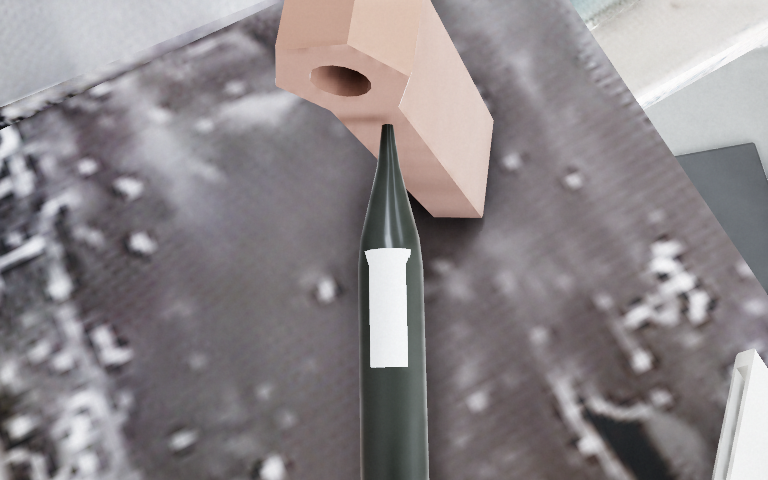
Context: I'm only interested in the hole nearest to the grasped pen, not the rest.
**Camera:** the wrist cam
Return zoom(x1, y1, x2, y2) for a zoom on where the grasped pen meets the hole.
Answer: zoom(220, 10, 580, 370)
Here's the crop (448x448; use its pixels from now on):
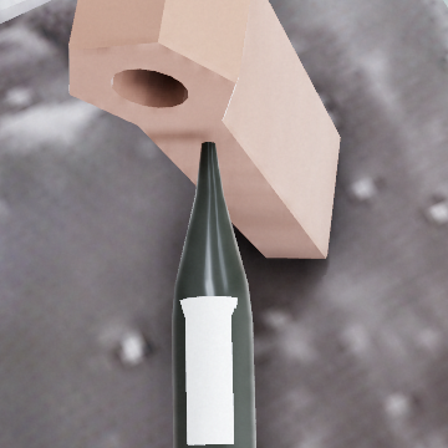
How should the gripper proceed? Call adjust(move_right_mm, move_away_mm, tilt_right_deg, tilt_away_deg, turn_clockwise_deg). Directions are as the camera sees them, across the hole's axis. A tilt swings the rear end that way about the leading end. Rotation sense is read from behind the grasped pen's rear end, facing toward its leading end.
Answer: adjust(-7.2, -7.9, -10, -5, 0)
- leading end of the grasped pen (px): [208, 144]
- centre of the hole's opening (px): [149, 89]
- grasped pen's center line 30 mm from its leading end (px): [214, 415]
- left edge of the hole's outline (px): [110, 82]
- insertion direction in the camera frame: [0.14, -0.95, 0.27]
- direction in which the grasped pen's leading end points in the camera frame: [-0.02, -0.98, 0.18]
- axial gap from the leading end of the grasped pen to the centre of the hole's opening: 1.4 mm
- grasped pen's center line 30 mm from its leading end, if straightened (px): [167, 410]
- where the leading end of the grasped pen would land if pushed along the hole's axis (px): [210, 132]
